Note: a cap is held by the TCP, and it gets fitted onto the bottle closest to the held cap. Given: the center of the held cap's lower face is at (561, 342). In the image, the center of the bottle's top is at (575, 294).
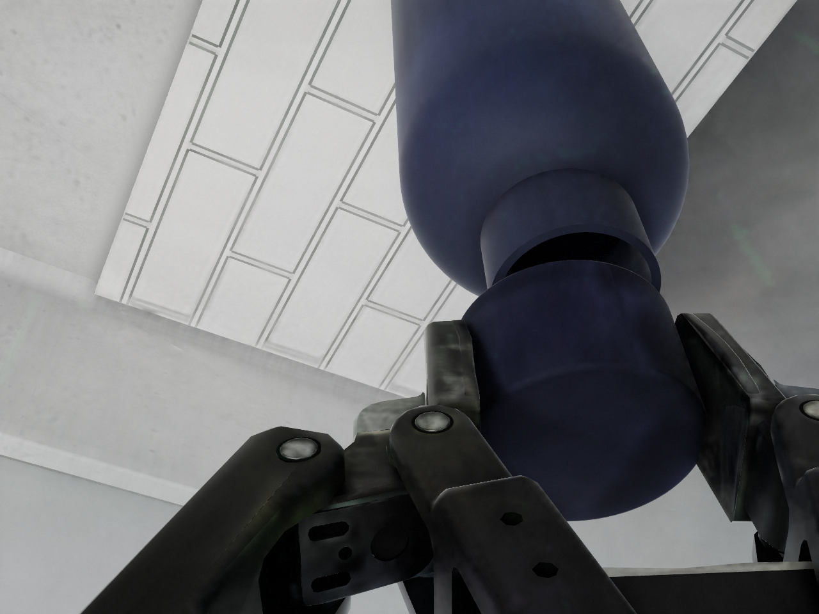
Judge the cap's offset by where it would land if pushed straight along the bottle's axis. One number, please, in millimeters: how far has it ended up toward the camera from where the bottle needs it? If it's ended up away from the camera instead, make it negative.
+5.5 mm

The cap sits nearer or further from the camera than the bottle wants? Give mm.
Nearer, 5.5 mm.

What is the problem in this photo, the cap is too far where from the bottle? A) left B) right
A
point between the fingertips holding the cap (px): (566, 359)
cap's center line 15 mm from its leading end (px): (573, 399)
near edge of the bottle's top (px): (558, 227)
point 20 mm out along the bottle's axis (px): (592, 359)
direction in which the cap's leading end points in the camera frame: [-0.02, -0.67, 0.75]
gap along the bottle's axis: 18.9 mm
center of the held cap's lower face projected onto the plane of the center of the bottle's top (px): (546, 281)
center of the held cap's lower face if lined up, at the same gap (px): (591, 355)
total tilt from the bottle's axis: 1 deg
